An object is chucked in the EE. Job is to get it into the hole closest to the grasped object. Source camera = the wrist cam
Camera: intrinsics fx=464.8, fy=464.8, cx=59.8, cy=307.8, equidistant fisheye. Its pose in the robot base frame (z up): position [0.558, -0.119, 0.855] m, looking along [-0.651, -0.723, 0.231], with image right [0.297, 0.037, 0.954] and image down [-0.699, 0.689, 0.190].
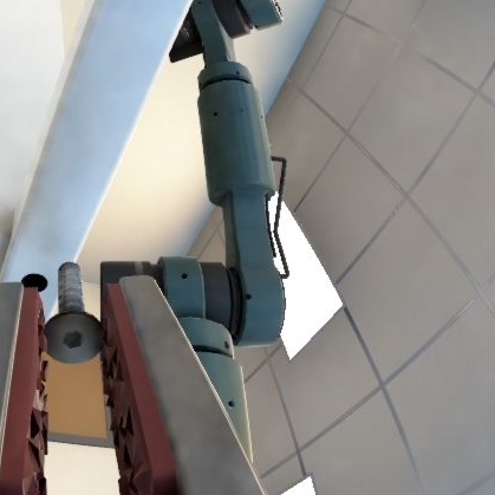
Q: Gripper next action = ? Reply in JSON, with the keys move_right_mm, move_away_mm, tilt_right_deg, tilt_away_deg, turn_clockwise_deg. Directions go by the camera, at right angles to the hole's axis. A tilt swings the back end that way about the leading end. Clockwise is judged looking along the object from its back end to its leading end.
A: {"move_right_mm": -7.8, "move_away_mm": 10.9, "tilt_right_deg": 1, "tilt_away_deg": 18, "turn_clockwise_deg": 0}
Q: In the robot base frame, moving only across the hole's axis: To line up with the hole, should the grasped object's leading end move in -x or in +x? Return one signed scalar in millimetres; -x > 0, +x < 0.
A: +12.7
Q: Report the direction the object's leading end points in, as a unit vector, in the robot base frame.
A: [-0.22, -0.97, 0.10]
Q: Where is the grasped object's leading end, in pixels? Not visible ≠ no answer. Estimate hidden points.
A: [69, 270]
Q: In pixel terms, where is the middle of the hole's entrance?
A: [34, 283]
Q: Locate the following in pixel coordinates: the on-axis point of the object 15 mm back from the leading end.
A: [71, 306]
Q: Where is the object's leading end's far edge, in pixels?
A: [69, 281]
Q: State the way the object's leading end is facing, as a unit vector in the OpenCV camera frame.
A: [-0.01, -0.50, 0.87]
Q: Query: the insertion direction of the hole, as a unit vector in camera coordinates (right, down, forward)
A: [-0.01, -0.74, 0.67]
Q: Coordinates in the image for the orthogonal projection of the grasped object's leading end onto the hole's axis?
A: [33, 306]
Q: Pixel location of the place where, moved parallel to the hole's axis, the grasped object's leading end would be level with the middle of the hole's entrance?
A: [68, 248]
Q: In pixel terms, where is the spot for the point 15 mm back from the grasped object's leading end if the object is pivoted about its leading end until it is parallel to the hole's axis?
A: [71, 326]
